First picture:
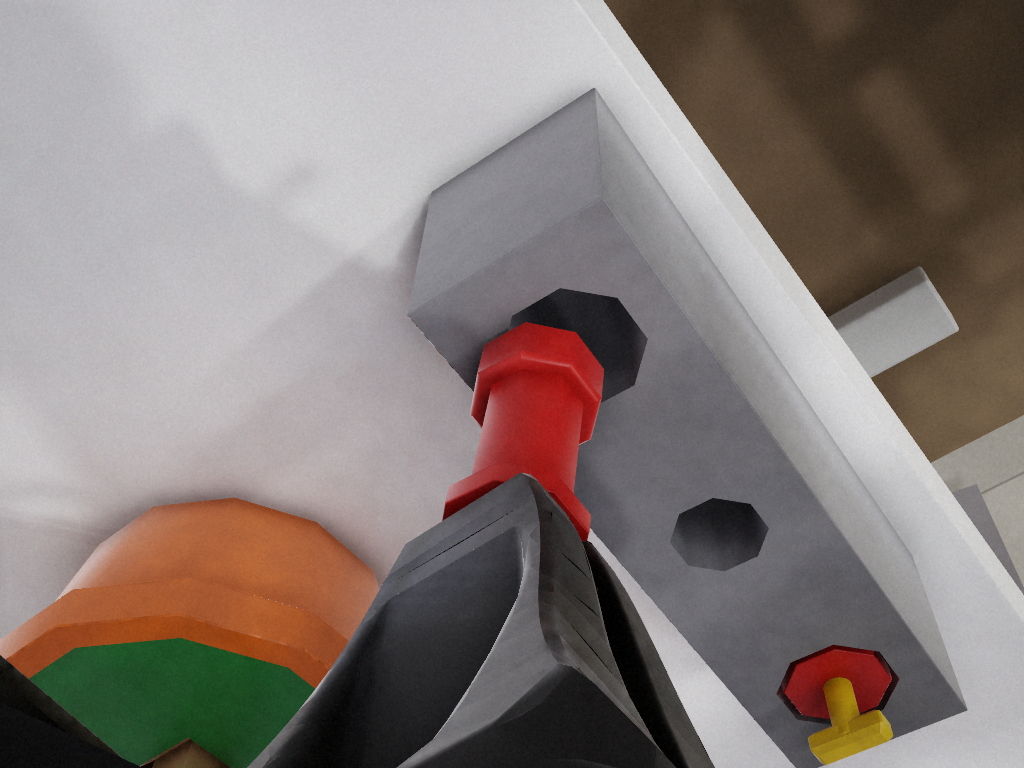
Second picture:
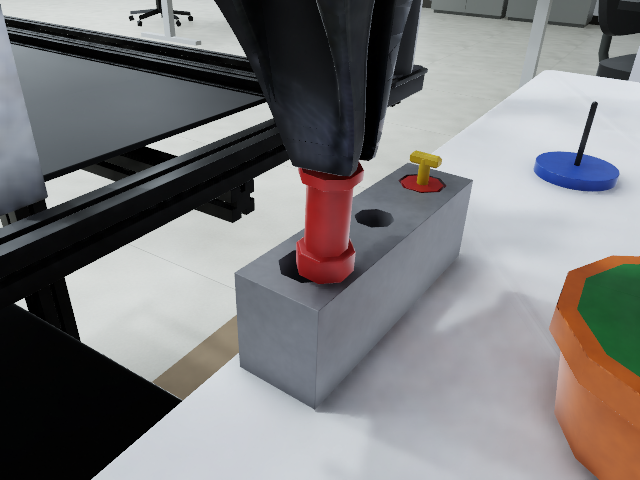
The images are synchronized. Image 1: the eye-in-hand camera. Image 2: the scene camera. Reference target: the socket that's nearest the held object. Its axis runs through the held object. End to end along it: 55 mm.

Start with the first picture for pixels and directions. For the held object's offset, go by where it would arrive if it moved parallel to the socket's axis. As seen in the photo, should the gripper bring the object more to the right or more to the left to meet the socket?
It should bring it more to the right.
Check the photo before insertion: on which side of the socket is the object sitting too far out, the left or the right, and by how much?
The left, 5 mm
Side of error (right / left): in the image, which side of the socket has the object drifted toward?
Left
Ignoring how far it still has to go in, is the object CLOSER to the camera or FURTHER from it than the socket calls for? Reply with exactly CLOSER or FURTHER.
FURTHER
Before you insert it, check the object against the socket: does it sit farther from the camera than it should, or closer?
Farther
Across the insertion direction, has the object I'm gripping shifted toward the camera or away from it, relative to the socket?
It has shifted away from the camera.
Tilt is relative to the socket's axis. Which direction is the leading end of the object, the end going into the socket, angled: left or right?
right
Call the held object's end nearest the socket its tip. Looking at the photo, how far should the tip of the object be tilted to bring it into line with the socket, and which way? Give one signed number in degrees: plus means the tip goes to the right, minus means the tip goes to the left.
-4.7°
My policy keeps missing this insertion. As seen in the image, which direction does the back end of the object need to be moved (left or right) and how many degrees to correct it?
Right, 4.7 degrees
